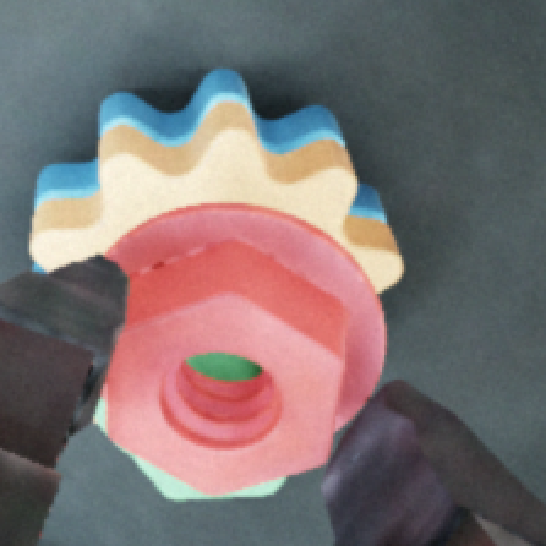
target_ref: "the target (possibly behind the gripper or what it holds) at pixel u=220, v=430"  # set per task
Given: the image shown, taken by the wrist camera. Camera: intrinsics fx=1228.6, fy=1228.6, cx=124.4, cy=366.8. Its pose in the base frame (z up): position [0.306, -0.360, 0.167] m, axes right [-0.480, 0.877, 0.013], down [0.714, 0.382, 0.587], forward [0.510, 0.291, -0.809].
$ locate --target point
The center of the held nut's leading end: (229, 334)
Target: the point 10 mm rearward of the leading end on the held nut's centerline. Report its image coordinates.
(222, 387)
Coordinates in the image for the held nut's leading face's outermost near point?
(213, 199)
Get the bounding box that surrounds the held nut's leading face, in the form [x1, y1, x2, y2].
[79, 200, 384, 449]
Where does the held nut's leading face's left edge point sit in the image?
(82, 340)
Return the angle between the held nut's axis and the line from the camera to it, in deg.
35.3
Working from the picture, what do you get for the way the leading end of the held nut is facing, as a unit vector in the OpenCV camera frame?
[0.15, -0.59, 0.79]
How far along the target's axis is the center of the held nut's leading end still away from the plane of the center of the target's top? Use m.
0.0057 m
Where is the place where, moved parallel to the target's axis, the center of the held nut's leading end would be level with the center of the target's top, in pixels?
(225, 306)
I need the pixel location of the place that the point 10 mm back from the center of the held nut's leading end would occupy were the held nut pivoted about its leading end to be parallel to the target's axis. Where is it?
(237, 387)
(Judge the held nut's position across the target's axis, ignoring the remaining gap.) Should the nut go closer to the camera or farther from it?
Farther
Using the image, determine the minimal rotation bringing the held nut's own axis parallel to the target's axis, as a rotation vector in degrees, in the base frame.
[-8, -5, 0]
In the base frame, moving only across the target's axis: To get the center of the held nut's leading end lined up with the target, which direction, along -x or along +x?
+x
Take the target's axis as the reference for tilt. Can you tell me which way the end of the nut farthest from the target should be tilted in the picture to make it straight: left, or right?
Right
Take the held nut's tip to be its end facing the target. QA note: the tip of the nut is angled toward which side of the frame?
Right
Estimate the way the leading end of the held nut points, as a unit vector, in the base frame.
[-0.09, 0.13, -0.99]
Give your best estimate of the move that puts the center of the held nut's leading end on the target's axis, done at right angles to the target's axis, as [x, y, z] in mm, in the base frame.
[16.2, 9.2, 0.0]
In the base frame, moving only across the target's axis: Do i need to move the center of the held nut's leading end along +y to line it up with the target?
yes
